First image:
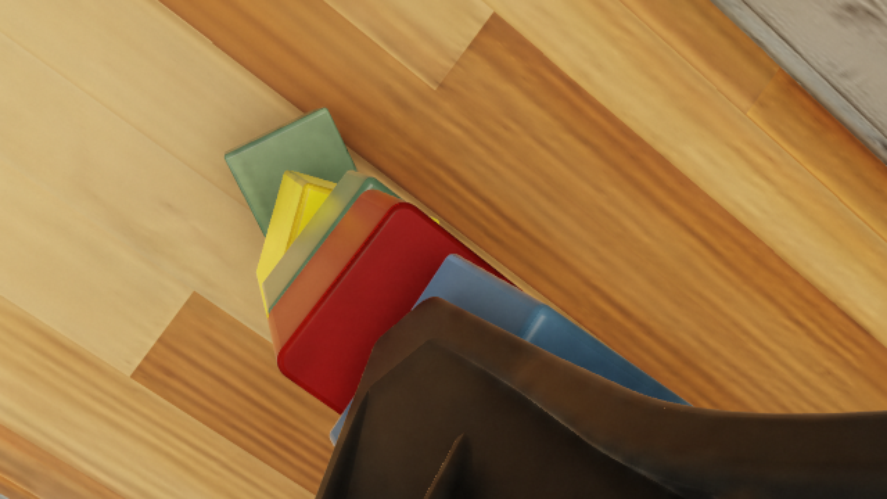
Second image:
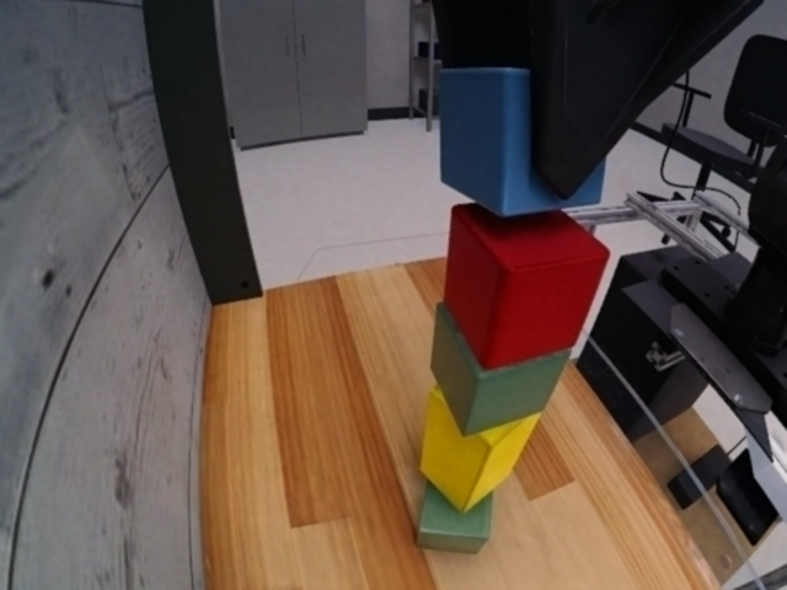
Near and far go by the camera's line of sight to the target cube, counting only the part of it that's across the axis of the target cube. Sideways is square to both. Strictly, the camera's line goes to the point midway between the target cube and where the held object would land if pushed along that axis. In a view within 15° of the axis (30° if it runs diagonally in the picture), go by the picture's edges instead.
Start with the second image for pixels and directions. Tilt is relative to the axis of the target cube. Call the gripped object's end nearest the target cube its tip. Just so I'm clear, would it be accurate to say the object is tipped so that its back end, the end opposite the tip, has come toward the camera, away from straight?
No

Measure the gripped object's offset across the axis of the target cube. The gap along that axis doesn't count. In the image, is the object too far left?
Yes

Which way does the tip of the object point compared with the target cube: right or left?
Right

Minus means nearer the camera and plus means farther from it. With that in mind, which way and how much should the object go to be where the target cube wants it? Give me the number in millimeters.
-7.7 mm

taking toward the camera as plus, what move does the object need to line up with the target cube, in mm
+7.7 mm
